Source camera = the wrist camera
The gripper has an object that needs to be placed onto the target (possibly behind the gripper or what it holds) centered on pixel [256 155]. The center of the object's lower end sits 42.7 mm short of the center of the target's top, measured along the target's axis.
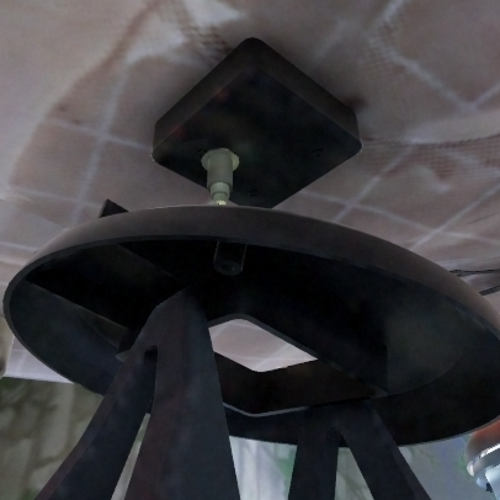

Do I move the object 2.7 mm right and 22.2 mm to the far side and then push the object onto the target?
Not yet. That move goes the wrong way. Tilt the object's back end 10° right, pivoting on its leading end. Shift the object 2.7 mm right and 22.2 mm to the near side. Then slide it straight on.
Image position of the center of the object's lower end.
x=253, y=325
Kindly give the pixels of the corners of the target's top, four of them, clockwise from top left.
x=144, y=160, x=252, y=64, x=369, y=149, x=259, y=219
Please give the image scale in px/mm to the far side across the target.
2.3
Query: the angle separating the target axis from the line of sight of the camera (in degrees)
48°
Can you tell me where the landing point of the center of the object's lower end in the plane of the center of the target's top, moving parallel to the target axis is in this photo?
x=249, y=201
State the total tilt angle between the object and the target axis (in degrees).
10°
